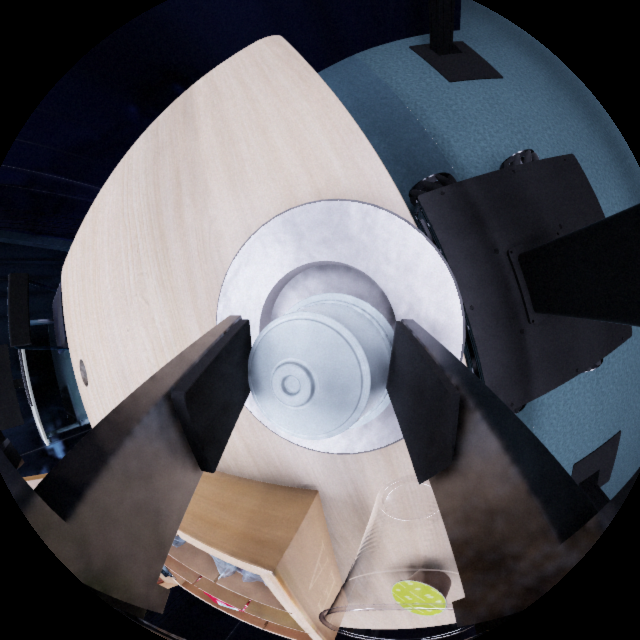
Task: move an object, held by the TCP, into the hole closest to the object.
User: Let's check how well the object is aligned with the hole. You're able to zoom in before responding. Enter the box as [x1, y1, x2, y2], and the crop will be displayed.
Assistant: [160, 170, 530, 540]
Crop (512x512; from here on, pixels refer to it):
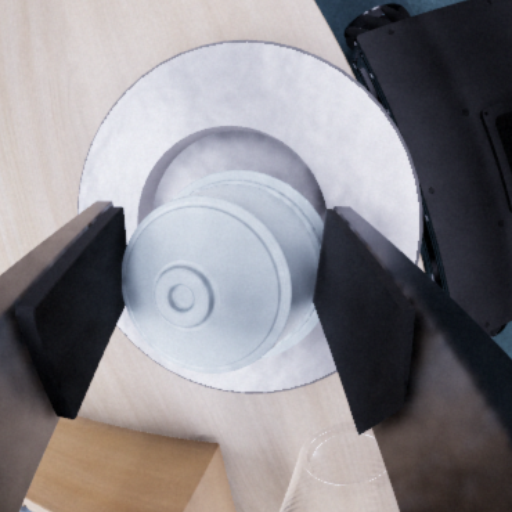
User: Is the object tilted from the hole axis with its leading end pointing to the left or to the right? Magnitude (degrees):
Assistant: 1° right
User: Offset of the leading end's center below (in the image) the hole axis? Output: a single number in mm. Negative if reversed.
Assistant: 10.5
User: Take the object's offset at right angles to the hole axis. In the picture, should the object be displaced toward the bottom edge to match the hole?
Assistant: No
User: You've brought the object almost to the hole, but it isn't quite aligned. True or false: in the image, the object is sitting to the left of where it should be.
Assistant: False
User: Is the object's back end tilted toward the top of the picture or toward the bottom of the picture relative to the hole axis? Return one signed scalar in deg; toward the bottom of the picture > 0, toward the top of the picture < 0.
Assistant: -5
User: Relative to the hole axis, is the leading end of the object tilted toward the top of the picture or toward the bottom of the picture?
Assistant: down
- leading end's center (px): (236, 268)
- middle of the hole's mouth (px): (224, 228)
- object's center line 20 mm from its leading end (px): (211, 281)
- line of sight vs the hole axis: 19°
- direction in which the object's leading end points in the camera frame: [0.32, 0.01, 0.95]
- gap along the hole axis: 4.8 mm
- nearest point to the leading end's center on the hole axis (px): (219, 230)
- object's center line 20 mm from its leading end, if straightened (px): (212, 289)
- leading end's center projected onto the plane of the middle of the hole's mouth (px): (240, 264)
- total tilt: 5°
